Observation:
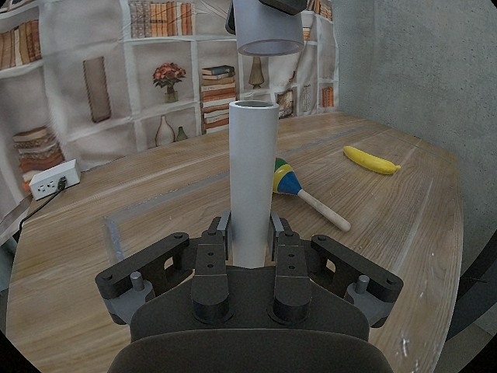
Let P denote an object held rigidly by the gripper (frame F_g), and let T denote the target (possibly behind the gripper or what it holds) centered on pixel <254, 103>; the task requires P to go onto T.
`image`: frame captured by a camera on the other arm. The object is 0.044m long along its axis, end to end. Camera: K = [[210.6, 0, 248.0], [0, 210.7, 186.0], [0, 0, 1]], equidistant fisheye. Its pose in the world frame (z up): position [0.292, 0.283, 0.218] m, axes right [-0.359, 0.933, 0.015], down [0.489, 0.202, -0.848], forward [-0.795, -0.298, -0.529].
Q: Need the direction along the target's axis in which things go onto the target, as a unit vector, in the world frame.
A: [0.00, 0.00, -1.00]
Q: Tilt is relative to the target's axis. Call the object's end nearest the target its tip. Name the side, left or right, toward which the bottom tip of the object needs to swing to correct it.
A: left
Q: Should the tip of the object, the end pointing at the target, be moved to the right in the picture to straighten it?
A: No
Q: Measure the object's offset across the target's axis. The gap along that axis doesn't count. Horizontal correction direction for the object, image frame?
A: left
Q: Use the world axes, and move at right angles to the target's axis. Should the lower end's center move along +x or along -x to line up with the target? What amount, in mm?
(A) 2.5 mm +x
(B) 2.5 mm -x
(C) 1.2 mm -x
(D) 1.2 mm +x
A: A
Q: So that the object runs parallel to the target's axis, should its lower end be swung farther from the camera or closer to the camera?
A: farther
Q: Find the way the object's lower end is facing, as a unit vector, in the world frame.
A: [0.13, 0.15, -0.98]
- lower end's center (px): (271, 49)
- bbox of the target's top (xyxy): [228, 99, 279, 108]
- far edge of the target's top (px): (255, 99)
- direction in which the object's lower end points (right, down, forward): [0.08, 0.93, 0.37]
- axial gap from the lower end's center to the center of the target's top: 29.3 mm
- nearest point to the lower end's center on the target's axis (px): (255, 49)
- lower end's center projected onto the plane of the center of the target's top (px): (269, 104)
